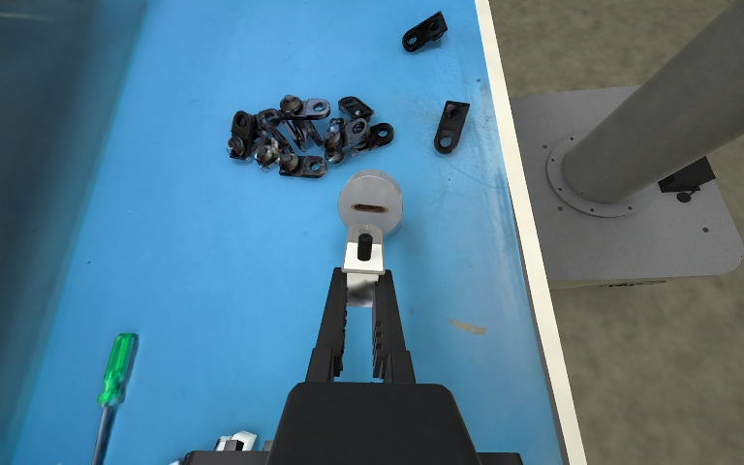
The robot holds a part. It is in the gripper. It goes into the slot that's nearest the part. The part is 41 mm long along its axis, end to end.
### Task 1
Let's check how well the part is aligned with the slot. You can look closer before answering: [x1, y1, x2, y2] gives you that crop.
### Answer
[320, 170, 430, 280]
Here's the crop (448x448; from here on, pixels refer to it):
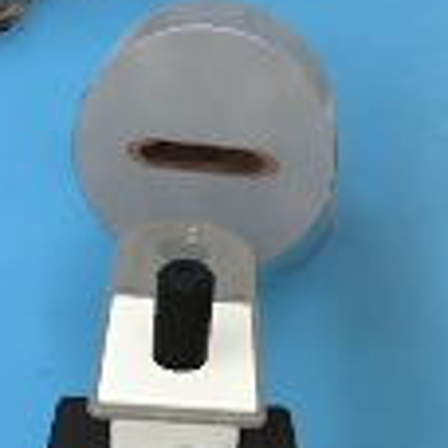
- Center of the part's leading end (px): [185, 222]
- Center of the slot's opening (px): [202, 158]
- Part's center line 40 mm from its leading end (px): [176, 414]
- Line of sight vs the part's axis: 27 degrees
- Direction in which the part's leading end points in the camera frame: [0.00, -0.49, 0.87]
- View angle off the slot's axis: 22 degrees
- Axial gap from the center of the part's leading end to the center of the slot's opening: 23.1 mm
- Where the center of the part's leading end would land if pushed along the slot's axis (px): [201, 156]
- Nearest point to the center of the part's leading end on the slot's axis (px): [186, 224]

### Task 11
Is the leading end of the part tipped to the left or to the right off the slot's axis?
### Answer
Left

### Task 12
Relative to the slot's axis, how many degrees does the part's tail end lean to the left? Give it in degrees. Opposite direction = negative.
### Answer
-5

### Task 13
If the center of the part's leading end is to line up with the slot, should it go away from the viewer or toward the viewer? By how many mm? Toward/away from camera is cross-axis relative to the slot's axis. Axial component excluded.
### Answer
Away, 0.2 mm
